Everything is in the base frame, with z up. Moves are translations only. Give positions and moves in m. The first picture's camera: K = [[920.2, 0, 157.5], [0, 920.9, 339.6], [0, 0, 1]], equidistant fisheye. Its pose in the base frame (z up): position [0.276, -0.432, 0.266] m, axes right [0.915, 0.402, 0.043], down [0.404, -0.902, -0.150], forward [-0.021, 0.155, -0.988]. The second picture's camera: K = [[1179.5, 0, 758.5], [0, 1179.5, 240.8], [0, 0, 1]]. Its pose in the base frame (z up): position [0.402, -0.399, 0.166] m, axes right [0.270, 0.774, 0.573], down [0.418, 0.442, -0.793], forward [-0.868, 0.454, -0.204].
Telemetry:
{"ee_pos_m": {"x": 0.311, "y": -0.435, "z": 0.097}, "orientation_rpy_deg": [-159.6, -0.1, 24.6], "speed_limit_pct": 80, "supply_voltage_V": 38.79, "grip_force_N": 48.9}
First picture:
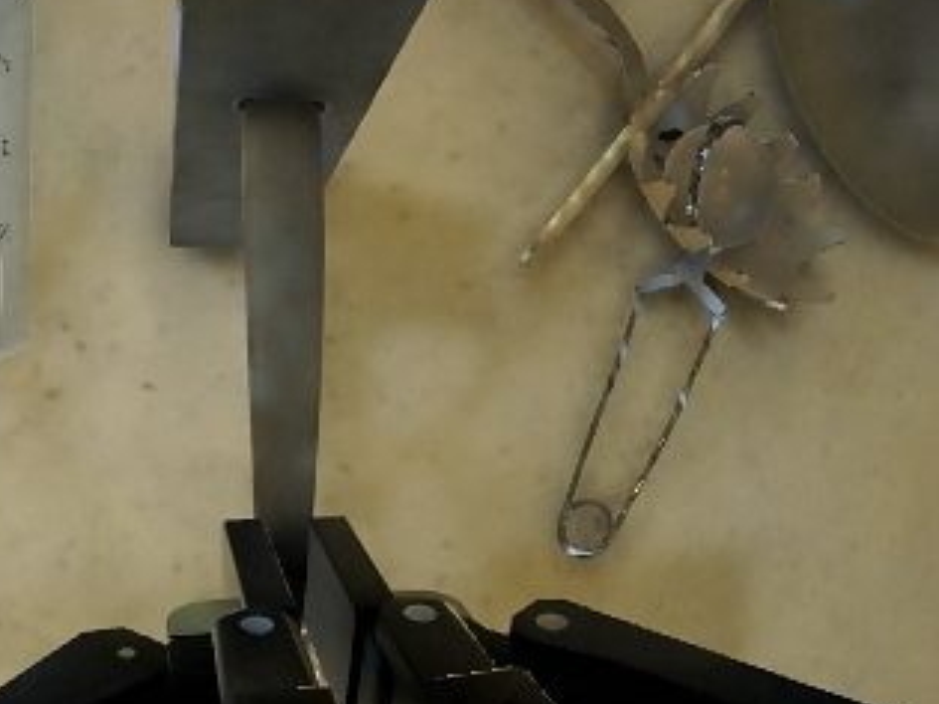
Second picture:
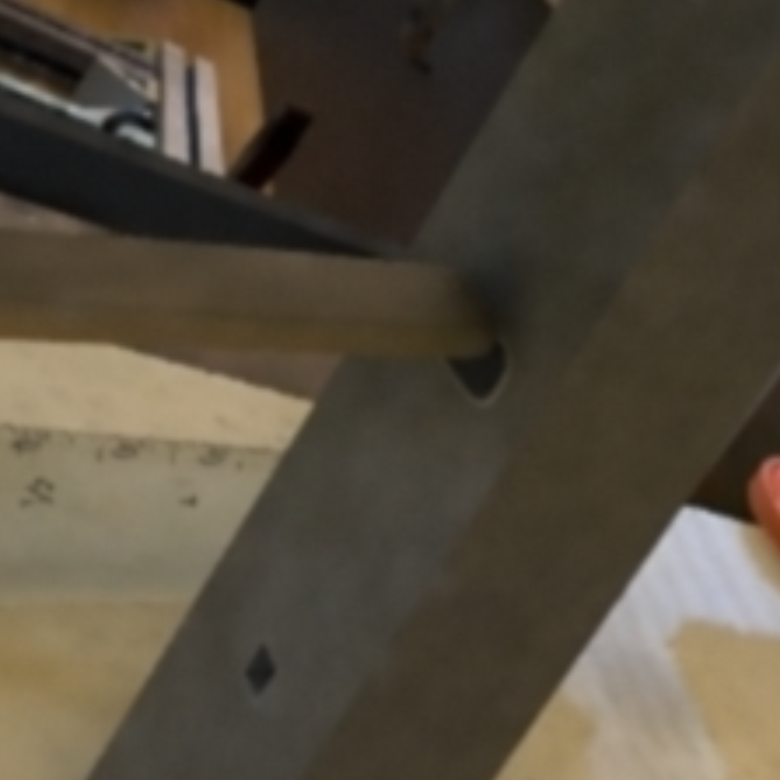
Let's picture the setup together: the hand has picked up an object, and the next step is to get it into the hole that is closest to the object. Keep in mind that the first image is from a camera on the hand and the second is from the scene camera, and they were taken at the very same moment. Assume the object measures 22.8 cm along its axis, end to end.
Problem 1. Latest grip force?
48.9 N
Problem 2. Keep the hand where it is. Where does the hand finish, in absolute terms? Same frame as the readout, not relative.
{"x": 0.311, "y": -0.435, "z": 0.097}
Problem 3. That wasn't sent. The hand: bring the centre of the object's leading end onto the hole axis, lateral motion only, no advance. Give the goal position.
{"x": 0.312, "y": -0.435, "z": 0.093}
